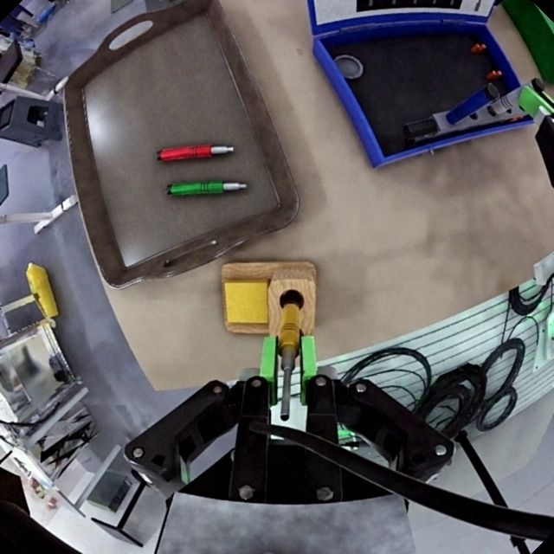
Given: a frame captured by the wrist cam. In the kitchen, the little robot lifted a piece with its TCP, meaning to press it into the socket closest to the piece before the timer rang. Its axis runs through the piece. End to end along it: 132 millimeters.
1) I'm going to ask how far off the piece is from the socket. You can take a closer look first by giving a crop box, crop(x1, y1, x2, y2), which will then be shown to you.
crop(230, 260, 330, 360)
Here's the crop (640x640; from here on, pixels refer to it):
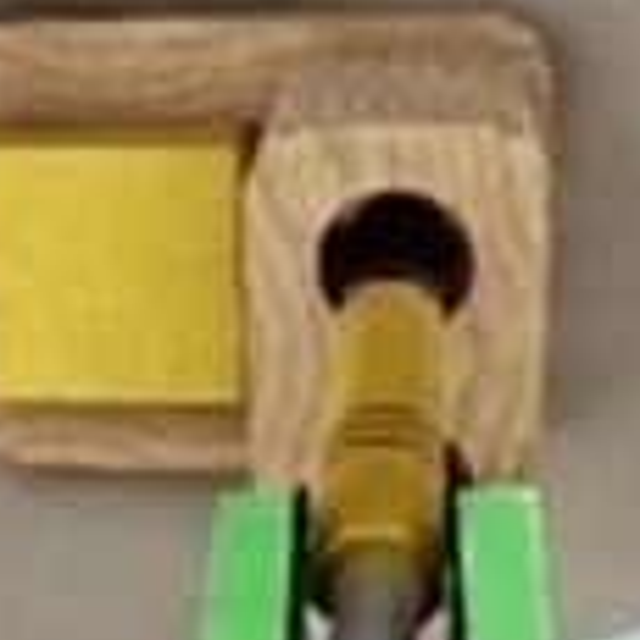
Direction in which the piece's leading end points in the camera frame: [0.07, -0.24, 0.97]
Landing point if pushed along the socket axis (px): (396, 242)
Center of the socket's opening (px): (395, 265)
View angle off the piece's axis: 20.9°

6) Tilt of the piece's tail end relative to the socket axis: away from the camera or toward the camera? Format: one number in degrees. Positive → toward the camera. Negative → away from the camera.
-0.9
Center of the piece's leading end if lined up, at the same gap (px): (391, 331)

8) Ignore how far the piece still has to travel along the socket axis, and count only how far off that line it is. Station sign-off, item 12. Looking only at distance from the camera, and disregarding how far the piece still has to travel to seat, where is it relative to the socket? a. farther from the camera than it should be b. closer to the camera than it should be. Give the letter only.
b

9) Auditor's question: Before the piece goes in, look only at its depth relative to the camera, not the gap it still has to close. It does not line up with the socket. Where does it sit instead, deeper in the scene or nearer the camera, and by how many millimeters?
Nearer the camera, 3.7 mm
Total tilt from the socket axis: 0.9°
